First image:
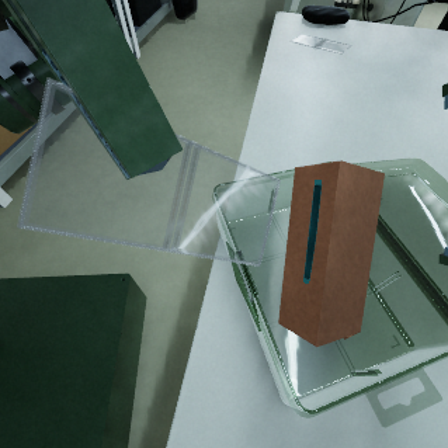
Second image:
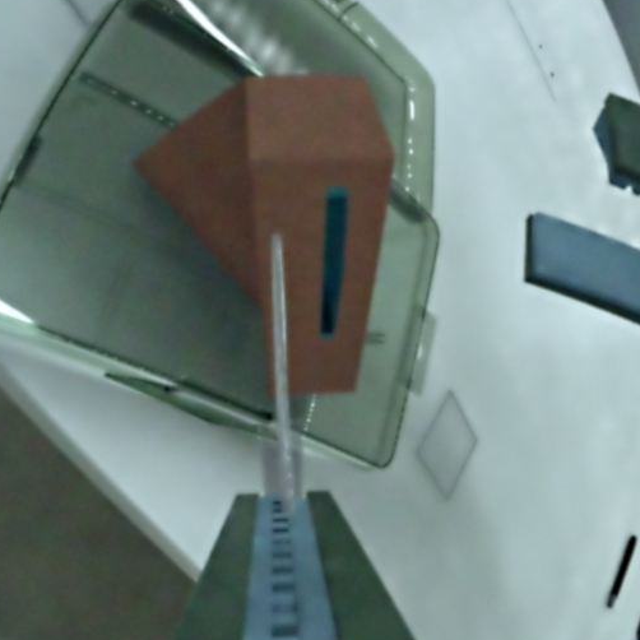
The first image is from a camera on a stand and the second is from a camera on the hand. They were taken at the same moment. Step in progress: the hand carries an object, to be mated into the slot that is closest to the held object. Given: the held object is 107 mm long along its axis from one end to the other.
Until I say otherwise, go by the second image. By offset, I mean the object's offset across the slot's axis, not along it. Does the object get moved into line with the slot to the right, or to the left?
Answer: right
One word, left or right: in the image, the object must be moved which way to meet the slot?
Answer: right
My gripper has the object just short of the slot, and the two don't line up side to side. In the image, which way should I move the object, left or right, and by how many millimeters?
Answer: Right, 14.4 mm
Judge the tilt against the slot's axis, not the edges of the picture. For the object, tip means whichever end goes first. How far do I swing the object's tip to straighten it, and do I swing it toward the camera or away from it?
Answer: 10.1°, toward the camera
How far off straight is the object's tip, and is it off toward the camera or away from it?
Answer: 10.1°, away from the camera
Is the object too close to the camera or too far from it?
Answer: Too close
